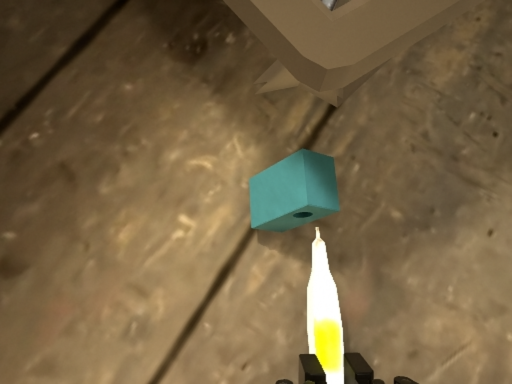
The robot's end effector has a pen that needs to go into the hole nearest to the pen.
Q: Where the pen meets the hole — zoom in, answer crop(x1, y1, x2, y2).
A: crop(270, 190, 370, 290)
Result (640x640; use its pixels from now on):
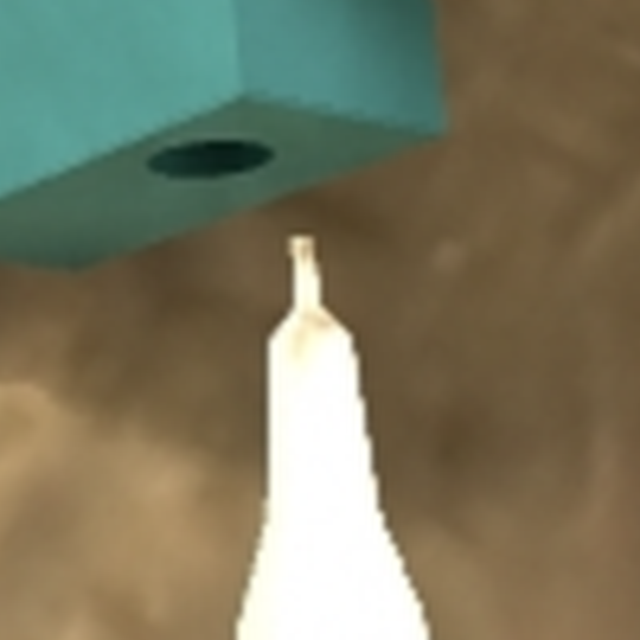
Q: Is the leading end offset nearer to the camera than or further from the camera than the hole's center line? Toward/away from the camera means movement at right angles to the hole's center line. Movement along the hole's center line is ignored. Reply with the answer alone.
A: Further
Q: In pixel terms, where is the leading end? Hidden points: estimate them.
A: [302, 239]
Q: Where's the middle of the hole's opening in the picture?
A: [209, 159]
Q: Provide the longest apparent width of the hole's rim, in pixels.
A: 129
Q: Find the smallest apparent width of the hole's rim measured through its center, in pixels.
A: 36
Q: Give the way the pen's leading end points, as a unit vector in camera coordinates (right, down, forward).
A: [-0.03, -0.94, 0.33]
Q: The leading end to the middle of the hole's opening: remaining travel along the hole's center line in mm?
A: 6 mm
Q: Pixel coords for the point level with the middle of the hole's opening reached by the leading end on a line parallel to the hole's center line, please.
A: [295, 168]
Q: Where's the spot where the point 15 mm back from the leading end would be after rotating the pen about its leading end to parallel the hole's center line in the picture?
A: [321, 435]
